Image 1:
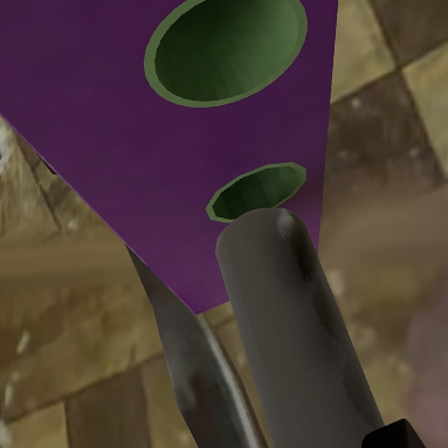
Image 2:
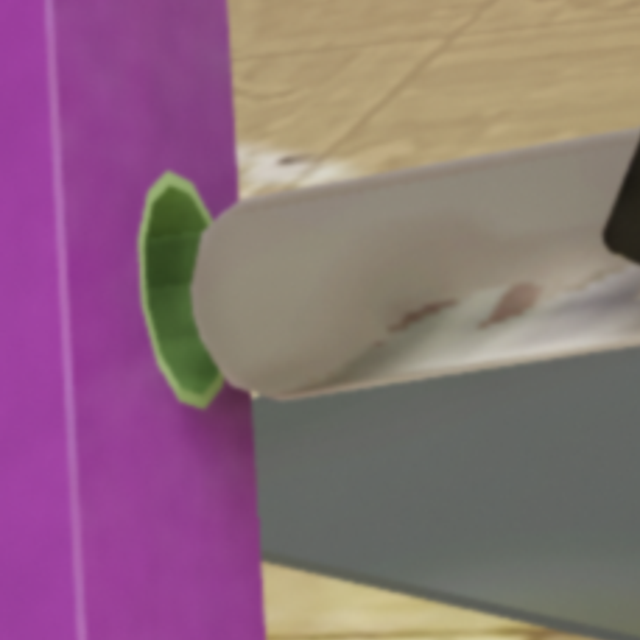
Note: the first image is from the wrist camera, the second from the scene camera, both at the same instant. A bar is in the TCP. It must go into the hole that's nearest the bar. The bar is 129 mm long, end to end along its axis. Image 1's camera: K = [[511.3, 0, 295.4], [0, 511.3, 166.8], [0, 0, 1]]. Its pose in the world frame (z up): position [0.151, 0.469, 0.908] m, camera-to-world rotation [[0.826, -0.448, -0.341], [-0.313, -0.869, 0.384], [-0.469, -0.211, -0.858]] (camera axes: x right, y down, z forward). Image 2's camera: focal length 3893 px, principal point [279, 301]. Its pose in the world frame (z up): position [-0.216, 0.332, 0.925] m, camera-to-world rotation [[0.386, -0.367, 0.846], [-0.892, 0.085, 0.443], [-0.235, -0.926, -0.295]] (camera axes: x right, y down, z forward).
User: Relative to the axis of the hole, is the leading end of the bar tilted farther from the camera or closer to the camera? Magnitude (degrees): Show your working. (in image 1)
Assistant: If it were straight, the bar would be seen about 68° from end-on
It's seen about 68° from end-on
Its back end leans 68 - 68 = 0°
Final answer: 0°
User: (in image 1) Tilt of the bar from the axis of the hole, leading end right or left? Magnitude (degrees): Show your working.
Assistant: Leading end at [252, 216]
30 mm back along its center line: [300, 354]
If it were straight, that would be at [310, 350]
The difference has a component of 10.4 px left
At about 5.3 px/mm, that's 10.4 / 5.3 = 2.0 mm
Its back end leans asin(2.0 / 30) = 4° that way, so its leading end points right
Final answer: Right, 4°
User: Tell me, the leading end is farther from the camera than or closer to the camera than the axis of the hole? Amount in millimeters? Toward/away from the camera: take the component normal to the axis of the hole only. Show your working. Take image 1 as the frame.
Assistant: Image 1: leading end at [252, 216], hole at [257, 194]
Image 2: leading end at [206, 307], hole at [185, 290]
Let g be the gap along the axis, d the offset away from image 1's camera, and s the offset to the right in image 1
s ≈ -2.9 mm
In image 1 it looks 3.8 mm out along the axis: 0.91 g + 0.4 d + 0.01 s = 3.8
In image 2 it looks 1.9 mm across the axis (down is positive): 0.99 d + 0.13 s = 1.9
Solving: g = 3.2 mm, d = 2.3 mm
Final answer: Farther, 2.3 mm
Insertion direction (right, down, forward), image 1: [-0.40, -0.81, 0.42]
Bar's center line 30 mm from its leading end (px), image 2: [492, 262]
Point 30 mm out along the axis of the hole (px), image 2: [475, 251]
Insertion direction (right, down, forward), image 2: [-0.93, 0.12, 0.35]
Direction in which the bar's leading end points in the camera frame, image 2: [-0.90, 0.14, 0.41]
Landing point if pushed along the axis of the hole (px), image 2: [176, 311]
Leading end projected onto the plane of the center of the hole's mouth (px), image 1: [247, 203]
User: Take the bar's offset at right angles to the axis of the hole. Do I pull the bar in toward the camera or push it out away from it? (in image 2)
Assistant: Push it out away from the camera, 3.2 mm.
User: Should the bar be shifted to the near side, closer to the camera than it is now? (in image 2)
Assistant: No
